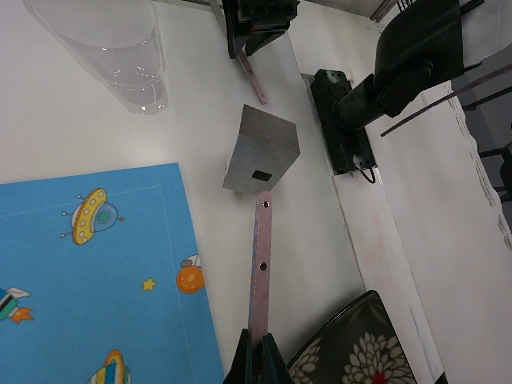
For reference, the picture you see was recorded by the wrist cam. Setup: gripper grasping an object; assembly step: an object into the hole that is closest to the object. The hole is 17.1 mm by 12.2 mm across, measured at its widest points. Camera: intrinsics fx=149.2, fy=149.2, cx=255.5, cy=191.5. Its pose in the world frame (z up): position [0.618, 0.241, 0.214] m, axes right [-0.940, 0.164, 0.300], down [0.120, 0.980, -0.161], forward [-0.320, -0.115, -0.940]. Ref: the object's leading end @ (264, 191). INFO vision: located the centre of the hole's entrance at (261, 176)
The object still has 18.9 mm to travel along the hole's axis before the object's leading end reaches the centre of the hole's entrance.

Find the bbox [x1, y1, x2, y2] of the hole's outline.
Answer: [251, 169, 272, 181]
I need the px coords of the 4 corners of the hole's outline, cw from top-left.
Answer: (255, 169), (272, 174), (267, 181), (251, 177)
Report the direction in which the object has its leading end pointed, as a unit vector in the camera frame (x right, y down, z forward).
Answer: [0.07, -0.95, 0.32]
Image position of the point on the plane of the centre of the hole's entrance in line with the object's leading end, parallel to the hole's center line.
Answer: (265, 174)
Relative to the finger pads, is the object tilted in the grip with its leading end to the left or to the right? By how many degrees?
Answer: Left, 1 degree
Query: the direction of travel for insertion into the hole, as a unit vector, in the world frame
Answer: [-0.32, -0.87, -0.36]
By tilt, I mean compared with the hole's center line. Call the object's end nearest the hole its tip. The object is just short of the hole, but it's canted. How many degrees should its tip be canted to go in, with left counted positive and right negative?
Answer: +2°
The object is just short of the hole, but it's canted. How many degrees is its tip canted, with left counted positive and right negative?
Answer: -2°
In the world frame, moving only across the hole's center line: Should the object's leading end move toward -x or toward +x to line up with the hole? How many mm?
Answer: +x, 2.2 mm
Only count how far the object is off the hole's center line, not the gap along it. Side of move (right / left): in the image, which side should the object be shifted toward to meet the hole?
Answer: Left
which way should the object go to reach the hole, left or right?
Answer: left
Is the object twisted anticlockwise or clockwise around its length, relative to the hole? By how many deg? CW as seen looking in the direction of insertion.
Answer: Can't tell exactly from this view: somewhere between 27 degrees clockwise and 1 degree anticlockwise. I'd look again from closer, or from another side.
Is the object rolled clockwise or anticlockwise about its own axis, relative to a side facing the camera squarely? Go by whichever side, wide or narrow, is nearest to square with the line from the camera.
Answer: Clockwise
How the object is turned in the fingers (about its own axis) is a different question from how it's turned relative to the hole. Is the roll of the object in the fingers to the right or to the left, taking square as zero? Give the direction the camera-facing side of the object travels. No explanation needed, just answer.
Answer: Right
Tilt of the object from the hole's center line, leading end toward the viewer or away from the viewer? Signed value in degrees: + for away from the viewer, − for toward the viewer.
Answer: -14
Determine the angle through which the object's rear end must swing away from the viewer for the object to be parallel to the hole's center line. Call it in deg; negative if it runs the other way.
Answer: -14
